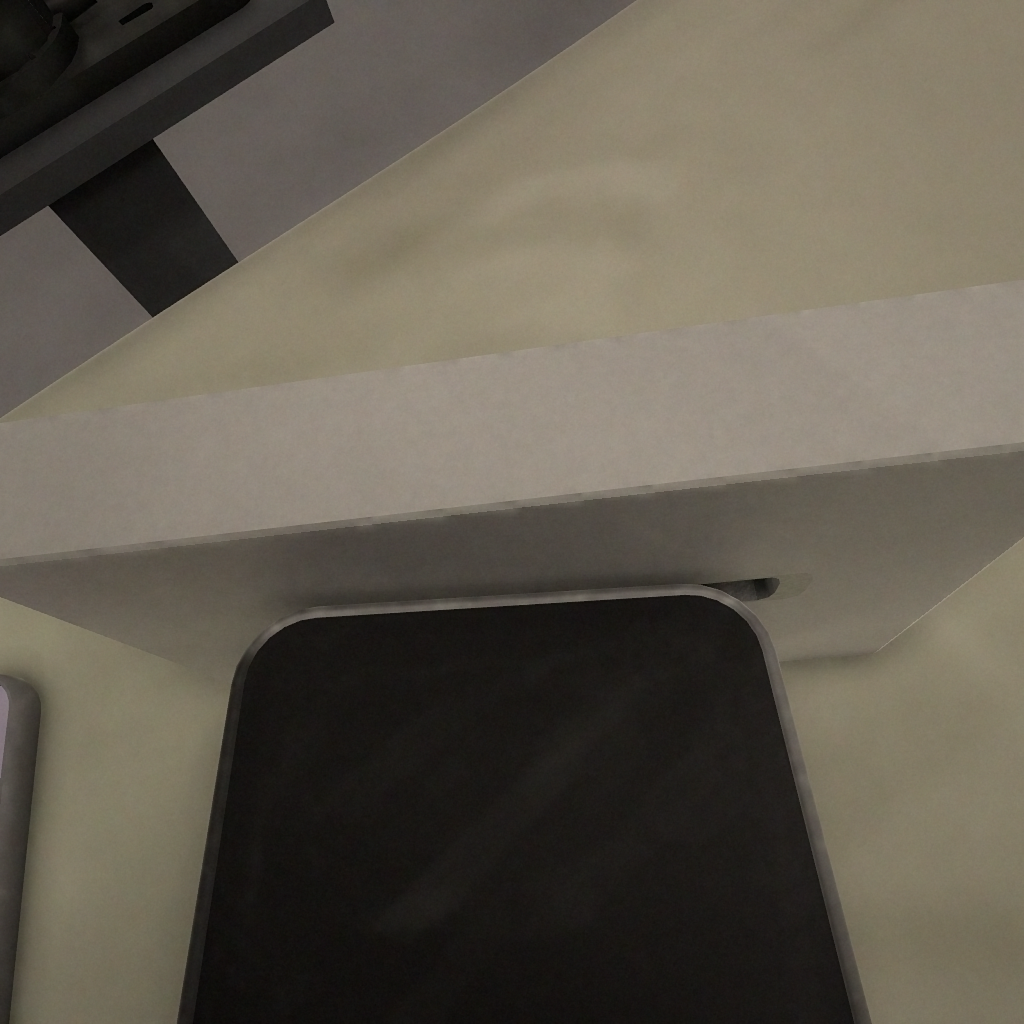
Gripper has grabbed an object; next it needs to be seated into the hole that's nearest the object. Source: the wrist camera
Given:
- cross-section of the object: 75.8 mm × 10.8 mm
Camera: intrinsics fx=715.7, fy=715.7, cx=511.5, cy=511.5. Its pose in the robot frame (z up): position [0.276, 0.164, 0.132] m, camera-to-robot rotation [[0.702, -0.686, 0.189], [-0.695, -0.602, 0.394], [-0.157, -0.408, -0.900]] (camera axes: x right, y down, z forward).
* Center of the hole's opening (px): (536, 610)
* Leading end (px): (501, 603)
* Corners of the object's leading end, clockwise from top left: (279, 602), (719, 575), (705, 604), (300, 630)
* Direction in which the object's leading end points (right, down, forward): [-0.05, -0.85, 0.53]
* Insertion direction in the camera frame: [-0.05, -0.91, 0.42]
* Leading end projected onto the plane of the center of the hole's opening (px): (500, 593)

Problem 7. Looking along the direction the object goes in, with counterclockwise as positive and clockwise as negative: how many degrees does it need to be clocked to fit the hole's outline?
7°

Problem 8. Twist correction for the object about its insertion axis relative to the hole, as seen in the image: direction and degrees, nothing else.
counterclockwise 7°

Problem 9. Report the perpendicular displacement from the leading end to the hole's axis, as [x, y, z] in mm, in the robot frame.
[3.1, -2.8, -10.5]

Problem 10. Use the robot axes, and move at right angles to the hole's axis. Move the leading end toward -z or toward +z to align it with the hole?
-z

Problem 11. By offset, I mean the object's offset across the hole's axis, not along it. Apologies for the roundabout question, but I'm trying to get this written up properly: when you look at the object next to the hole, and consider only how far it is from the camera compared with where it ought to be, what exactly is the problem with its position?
It's too close to the camera

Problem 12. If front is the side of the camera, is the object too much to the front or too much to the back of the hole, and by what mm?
Too much to the front, 10 mm.

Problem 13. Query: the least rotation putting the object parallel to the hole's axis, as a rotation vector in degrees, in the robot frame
[5, -5, -1]

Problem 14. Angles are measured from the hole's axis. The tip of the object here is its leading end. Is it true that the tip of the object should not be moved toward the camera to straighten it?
No
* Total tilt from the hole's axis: 7 deg
